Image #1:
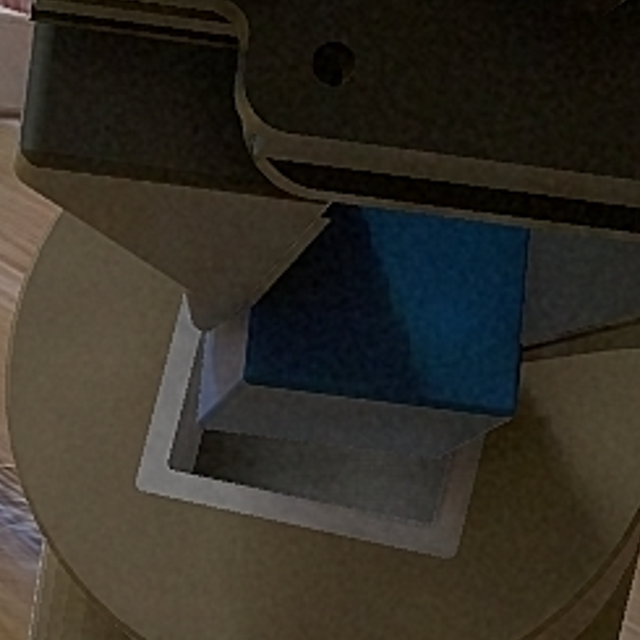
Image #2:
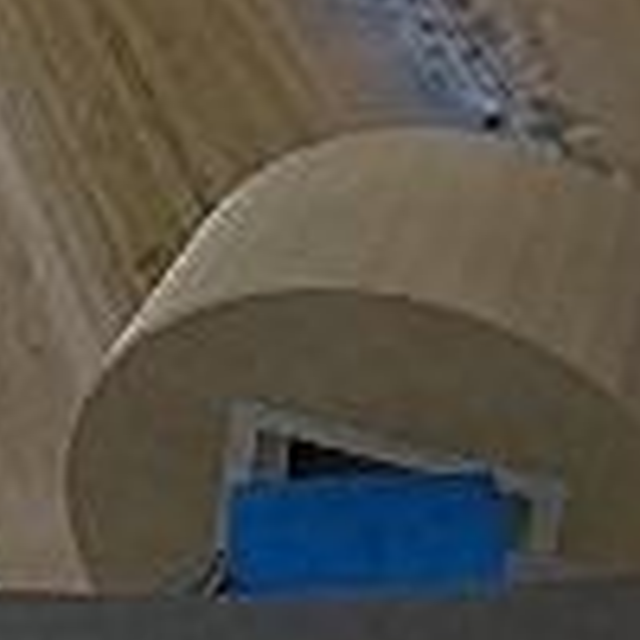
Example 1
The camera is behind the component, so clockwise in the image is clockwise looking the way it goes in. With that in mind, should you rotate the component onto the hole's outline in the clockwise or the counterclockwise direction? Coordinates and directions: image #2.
Rotate it in the clockwise direction.
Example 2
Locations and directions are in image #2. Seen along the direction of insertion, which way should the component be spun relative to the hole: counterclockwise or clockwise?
It should be spun clockwise.
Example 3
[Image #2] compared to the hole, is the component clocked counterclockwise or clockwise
counterclockwise
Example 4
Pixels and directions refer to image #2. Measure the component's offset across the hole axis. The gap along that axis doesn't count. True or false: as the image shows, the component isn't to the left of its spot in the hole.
False
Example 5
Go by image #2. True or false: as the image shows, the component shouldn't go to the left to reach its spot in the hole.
True
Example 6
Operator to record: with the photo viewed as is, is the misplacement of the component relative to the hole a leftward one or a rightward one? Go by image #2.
Leftward
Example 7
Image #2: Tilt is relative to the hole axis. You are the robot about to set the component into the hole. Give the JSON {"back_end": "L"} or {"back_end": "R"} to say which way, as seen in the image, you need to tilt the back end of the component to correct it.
{"back_end": "L"}
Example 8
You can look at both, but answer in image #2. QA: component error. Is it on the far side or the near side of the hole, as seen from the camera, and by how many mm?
Near side, 3.3 mm
